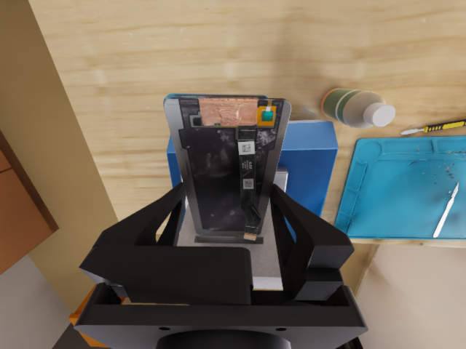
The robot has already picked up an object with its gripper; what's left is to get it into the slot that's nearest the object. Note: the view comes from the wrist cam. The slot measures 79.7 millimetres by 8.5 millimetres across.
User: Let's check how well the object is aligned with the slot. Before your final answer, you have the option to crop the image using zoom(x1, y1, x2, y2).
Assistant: zoom(120, 70, 330, 280)
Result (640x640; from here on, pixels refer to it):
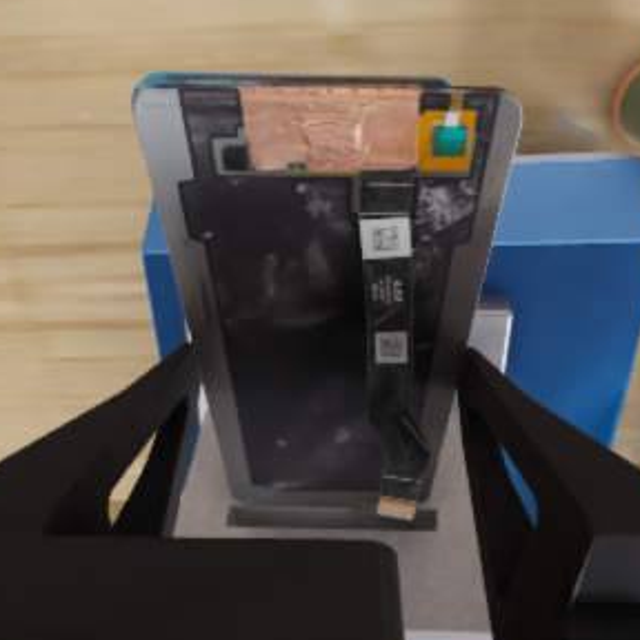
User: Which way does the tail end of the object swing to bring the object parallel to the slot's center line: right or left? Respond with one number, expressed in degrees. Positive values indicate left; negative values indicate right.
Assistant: 4.2
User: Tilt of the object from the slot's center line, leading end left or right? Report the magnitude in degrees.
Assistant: left, 4.2°
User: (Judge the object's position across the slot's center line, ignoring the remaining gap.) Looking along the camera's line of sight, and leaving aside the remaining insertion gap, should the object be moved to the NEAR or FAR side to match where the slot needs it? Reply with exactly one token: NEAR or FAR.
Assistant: NEAR
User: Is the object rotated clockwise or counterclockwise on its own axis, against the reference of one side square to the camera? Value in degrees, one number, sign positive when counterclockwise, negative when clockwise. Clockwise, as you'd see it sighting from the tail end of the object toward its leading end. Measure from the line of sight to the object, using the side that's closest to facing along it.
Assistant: -1.2
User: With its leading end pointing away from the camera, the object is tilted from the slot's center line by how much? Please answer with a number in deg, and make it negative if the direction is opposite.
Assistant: 0.8
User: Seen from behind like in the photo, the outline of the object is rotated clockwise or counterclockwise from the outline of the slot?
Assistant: counterclockwise
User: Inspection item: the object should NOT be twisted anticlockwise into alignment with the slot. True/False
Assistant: True
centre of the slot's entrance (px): (331, 518)
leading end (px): (329, 500)
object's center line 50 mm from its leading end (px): (329, 424)
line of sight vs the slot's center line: 26.5°
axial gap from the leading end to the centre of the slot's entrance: 5 mm
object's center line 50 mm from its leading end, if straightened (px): (318, 423)
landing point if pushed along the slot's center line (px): (330, 506)
